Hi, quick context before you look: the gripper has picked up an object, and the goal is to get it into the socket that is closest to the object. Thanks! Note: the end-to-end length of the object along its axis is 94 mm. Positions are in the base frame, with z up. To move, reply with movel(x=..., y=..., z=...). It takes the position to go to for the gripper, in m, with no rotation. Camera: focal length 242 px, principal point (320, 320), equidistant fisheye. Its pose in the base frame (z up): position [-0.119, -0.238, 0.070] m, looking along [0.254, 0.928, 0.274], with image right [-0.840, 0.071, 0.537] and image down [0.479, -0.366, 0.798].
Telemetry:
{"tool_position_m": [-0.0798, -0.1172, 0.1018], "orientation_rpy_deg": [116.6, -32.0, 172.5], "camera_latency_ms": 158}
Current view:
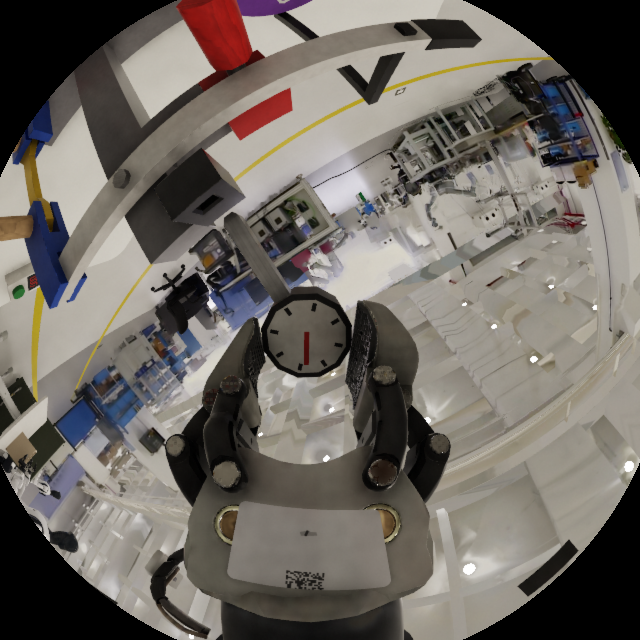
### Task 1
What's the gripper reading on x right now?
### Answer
-0.0798 m
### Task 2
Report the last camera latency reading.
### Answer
158 ms
